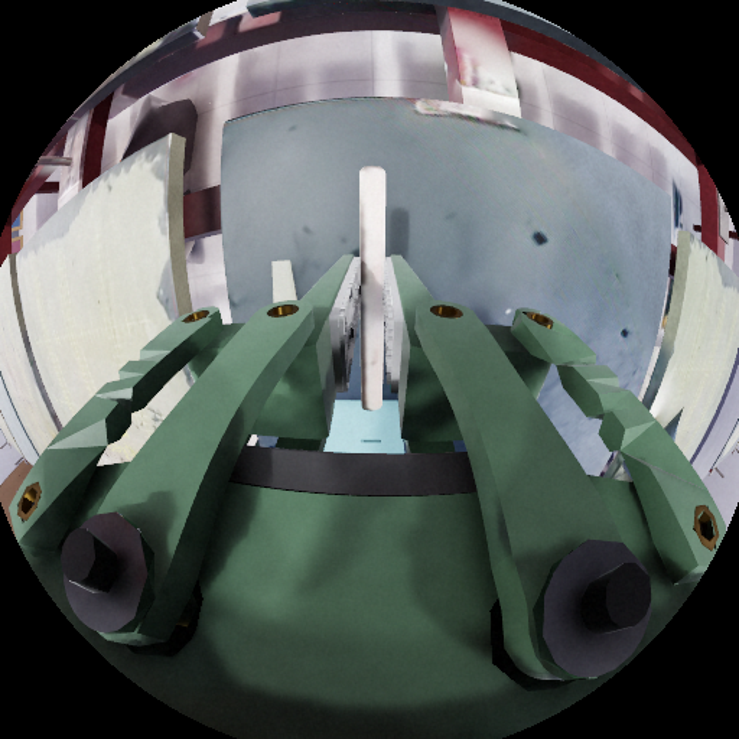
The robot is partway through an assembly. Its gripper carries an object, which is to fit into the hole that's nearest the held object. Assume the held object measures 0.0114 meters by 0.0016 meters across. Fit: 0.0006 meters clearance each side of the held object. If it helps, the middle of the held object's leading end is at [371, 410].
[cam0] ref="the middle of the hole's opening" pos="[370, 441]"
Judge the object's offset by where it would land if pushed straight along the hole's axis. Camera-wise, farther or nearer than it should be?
Nearer
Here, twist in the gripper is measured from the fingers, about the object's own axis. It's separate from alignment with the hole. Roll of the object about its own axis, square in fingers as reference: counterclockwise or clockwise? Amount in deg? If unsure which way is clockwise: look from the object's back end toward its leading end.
Hard to tell from this view: probably between 5 degrees counterclockwise and 34 degrees counterclockwise. I'd look again from closer, or from another side.
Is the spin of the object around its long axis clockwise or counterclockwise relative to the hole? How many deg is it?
Hard to tell from this view: somewhere between 17 degrees clockwise and 12 degrees counterclockwise. A closer look or another angle would help.
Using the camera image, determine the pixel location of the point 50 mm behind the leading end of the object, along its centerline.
[372, 322]
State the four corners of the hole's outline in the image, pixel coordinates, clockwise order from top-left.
[360, 439], [380, 439], [381, 442], [360, 442]
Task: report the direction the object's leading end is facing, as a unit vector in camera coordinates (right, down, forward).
[0.00, 0.90, 0.43]
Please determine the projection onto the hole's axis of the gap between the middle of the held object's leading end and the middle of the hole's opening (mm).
25.2 mm
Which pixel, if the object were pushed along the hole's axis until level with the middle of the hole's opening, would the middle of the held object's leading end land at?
[371, 444]
